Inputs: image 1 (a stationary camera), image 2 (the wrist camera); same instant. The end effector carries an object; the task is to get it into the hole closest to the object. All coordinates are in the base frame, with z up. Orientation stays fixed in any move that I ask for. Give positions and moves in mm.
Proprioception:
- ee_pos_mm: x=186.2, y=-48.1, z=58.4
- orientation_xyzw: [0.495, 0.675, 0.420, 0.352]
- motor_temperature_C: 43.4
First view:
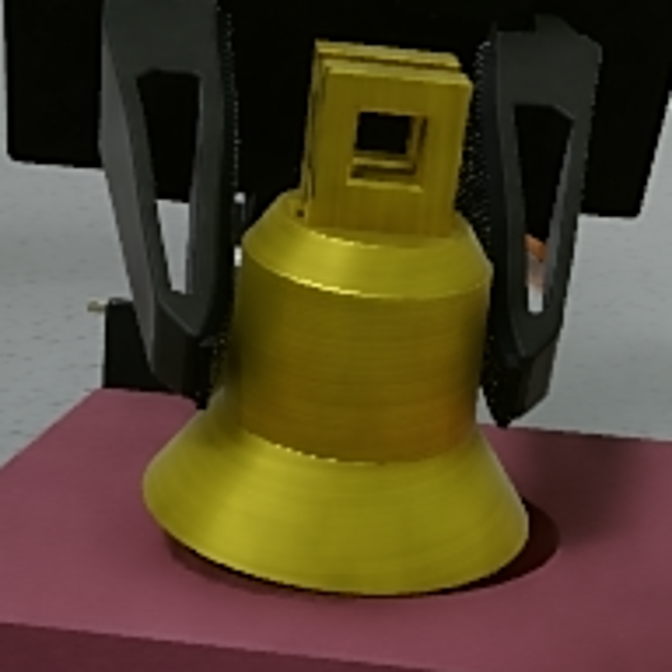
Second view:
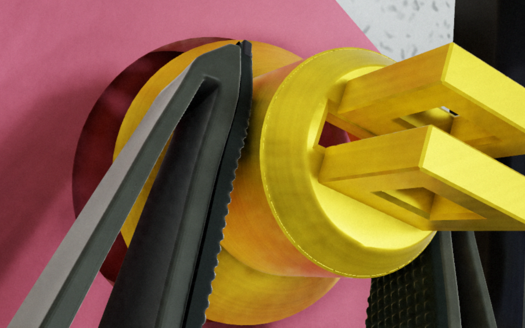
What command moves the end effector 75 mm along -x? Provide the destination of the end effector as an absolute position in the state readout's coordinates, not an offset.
x=111.2, y=-48.1, z=58.4
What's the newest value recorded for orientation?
[0.495, 0.675, 0.420, 0.352]
